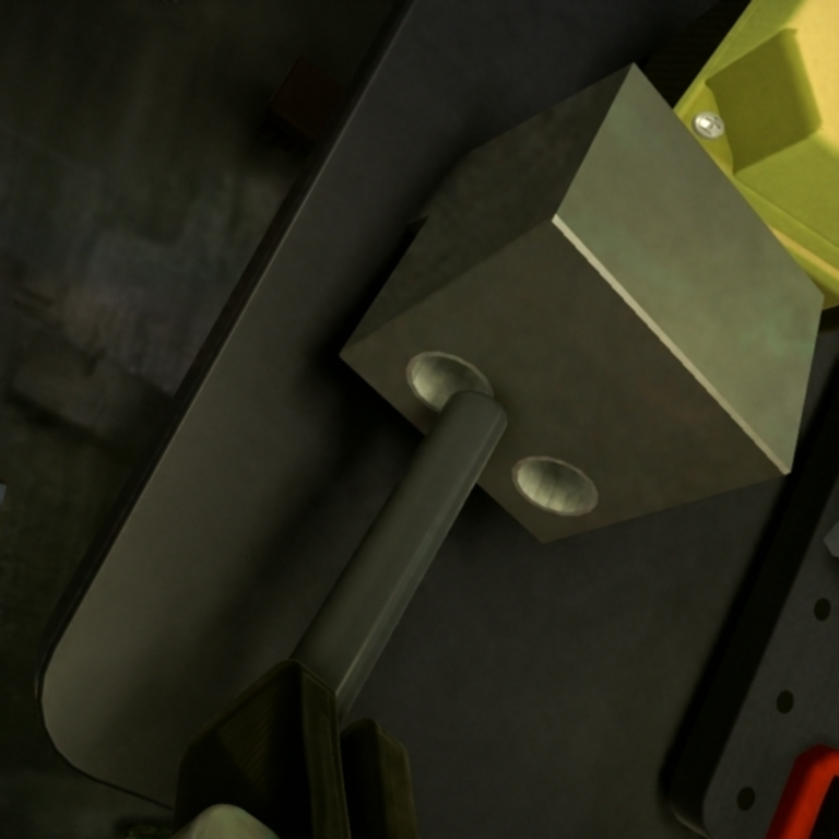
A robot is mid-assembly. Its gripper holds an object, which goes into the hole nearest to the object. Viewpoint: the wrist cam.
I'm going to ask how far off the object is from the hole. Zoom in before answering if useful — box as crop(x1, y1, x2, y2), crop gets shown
crop(370, 280, 690, 600)
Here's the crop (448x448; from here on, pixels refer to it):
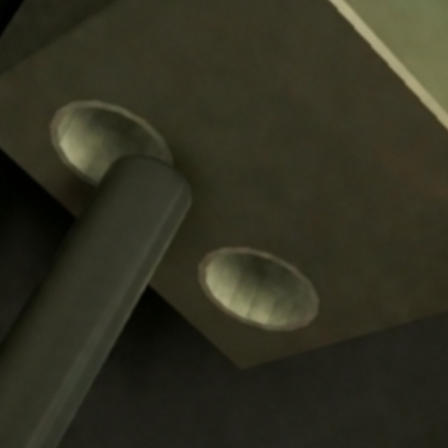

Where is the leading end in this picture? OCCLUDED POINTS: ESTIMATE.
(156, 176)

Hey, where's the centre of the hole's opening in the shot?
(111, 150)

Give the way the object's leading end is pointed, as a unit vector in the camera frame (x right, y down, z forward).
[0.45, -0.72, 0.53]

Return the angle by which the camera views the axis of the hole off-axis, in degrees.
51

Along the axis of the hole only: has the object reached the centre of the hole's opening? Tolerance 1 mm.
yes

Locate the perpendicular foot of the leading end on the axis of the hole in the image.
(109, 154)

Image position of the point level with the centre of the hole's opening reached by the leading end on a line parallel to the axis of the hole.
(158, 172)

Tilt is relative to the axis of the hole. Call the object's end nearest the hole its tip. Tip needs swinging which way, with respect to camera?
Away from the camera.

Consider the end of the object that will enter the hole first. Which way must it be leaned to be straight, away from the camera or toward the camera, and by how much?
Away from the camera, 5°

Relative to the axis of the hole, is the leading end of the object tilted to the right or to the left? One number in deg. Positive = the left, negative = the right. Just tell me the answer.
-3

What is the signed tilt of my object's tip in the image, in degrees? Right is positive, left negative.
3°
